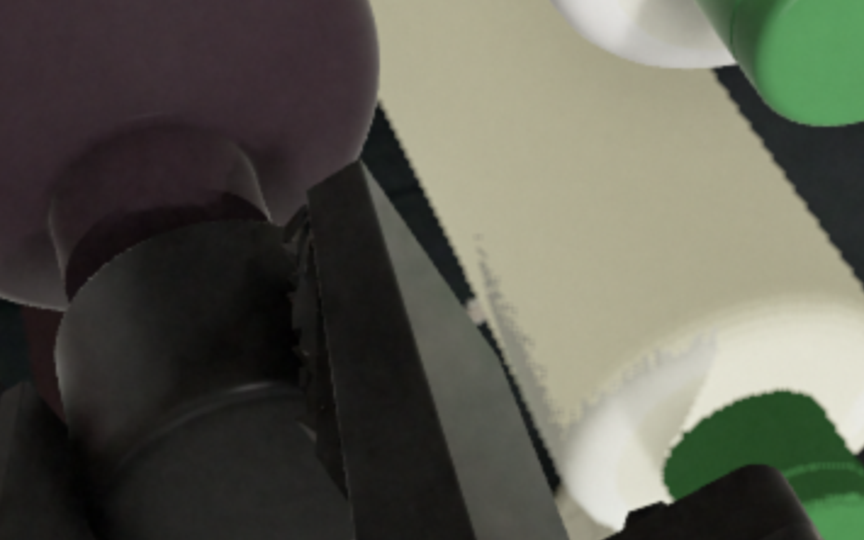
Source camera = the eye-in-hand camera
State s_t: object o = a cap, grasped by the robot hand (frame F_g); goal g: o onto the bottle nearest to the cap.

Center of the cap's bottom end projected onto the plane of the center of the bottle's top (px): [177, 235]
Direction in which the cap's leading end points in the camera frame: [-0.22, -0.68, 0.70]
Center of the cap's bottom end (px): [207, 334]

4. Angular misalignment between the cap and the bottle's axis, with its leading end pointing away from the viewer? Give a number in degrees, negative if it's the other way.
+2.2

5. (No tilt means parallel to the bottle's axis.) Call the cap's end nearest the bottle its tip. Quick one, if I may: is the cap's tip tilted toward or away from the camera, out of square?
Away
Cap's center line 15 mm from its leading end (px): [237, 435]
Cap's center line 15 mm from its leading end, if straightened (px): [239, 438]
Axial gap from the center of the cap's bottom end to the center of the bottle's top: 16.0 mm
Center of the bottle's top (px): [172, 269]

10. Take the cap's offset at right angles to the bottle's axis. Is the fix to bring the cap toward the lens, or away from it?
Away from the lens, 5.2 mm.

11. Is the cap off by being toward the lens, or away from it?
Toward the lens, 5.2 mm.
